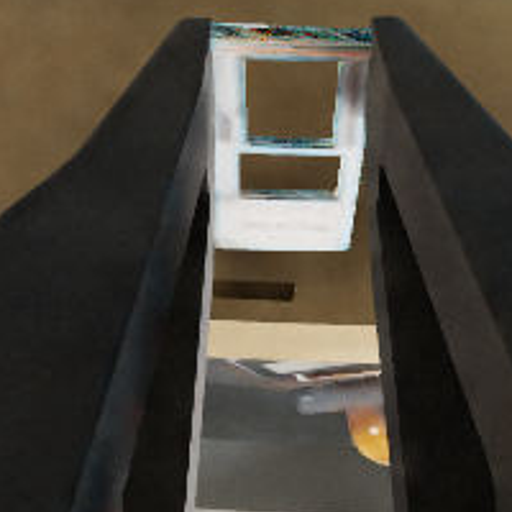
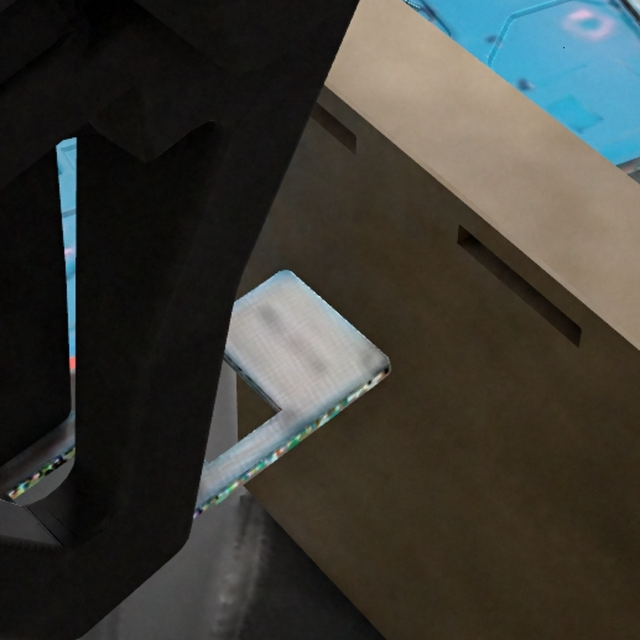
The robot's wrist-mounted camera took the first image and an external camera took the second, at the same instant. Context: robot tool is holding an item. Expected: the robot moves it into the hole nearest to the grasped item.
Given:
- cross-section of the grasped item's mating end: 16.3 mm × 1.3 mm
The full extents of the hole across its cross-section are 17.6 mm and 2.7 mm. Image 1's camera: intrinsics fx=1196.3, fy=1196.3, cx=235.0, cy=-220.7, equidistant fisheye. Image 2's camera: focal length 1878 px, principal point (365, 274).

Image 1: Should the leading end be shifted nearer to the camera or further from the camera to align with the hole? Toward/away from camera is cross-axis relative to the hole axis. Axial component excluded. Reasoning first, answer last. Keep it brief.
Image 1: leading end at (280, 247), hole at (227, 289)
Image 2: leading end at (341, 316), hole at (517, 284)
Let g be the gap along the axis, d the offset away from image 1's camera, and s the offset to the right in image 1
s ≈ 6.3 mm
In image 1 it looks 5.2 mm out along the axis: 0.37 g + 0.93 d - 0.05 s = 5.2
In image 2 it looks 15.7 mm out along the axis: 0.86 g + 0.43 d + 0.29 s = 15.7
Solving: g = 16.4 mm, d = -0.6 mm
So: further
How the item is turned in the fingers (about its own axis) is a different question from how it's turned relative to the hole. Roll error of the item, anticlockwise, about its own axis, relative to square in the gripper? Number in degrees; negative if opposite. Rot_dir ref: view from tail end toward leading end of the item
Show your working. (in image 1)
Across its leading end, its midline runs from (213, 244) to (347, 248)
Square in the fingers, that would run from (213, 245) to (347, 247)
So it's rolled about 1° clockwise
So: -1
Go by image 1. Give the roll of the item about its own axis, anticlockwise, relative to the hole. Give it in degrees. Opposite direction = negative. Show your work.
Across its leading end, its midline runs from (213, 244) to (347, 248)
Matched to the hole, that would run from (213, 243) to (347, 249)
So it's rolled about 1° anticlockwise
So: 1
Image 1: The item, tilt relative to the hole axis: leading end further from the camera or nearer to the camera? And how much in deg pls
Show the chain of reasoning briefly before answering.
If it were straight, the item would be seen about 24° from end-on
It's seen about 33° from end-on
Its tail end leans 33 - 24 = 9° further from the camera, so its leading end points nearer to the camera
So: 9° nearer
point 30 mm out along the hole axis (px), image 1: (228, 190)
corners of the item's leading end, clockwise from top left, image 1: (213, 239), (346, 244), (347, 253), (213, 248)
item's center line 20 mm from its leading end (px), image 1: (289, 145)
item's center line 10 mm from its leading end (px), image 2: (255, 375)
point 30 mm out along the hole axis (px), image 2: (264, 428)
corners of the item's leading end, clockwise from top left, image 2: (290, 264), (393, 361), (394, 370), (291, 273)
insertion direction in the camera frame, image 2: [0.78, -0.42, 0.46]
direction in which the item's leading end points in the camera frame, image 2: [0.78, -0.53, 0.33]
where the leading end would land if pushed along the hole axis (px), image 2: (475, 242)
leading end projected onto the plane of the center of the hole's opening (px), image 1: (275, 296)
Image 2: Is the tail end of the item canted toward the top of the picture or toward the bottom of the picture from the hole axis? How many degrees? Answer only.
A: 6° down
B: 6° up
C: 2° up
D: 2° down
A
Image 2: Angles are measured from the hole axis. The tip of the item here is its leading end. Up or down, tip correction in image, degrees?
Down 6°
